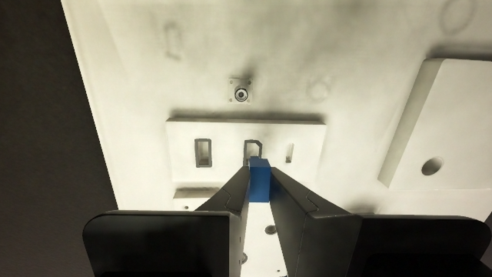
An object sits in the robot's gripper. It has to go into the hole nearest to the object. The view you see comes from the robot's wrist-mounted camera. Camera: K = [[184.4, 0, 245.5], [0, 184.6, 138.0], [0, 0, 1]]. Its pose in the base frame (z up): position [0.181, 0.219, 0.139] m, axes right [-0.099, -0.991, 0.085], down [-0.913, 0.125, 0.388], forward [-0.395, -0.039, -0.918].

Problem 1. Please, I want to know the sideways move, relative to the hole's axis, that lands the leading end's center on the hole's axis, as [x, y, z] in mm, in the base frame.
[2.4, 0.2, 0.0]

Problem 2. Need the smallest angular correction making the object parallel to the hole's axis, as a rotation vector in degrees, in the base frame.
[2, -11, 0]

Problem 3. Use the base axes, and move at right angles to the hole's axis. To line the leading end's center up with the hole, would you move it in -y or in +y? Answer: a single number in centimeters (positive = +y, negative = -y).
0.0

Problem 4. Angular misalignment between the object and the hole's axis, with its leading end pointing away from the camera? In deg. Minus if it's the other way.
12

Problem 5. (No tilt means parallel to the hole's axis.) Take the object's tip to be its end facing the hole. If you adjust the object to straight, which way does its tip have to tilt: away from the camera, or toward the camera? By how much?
Toward the camera, 12 degrees

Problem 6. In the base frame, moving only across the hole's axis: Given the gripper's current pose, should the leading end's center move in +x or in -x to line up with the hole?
+x

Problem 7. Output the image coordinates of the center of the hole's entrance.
[252, 153]

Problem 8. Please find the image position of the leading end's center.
[256, 168]

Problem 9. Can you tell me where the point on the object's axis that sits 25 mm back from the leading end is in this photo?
[259, 184]

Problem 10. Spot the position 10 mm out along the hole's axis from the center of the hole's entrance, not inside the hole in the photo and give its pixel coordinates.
[254, 160]

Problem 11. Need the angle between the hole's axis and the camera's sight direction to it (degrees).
29°

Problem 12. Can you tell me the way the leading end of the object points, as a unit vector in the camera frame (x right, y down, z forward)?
[-0.02, -0.21, 0.98]

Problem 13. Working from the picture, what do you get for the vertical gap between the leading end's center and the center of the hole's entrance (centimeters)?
1.7 cm

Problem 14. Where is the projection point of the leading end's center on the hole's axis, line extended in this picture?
[255, 165]

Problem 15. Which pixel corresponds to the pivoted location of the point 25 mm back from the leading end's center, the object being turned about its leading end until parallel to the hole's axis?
[262, 192]

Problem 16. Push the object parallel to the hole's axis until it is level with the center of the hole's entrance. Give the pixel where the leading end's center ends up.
[253, 156]
